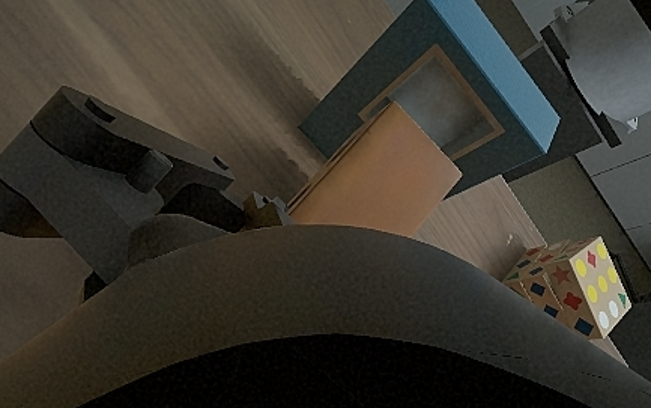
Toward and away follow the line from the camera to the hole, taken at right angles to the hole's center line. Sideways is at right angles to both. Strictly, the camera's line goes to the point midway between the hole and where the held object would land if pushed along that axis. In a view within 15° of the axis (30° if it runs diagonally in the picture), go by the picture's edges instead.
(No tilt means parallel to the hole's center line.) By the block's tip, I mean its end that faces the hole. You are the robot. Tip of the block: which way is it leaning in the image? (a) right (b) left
a

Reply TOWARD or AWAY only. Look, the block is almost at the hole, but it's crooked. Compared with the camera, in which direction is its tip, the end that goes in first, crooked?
TOWARD
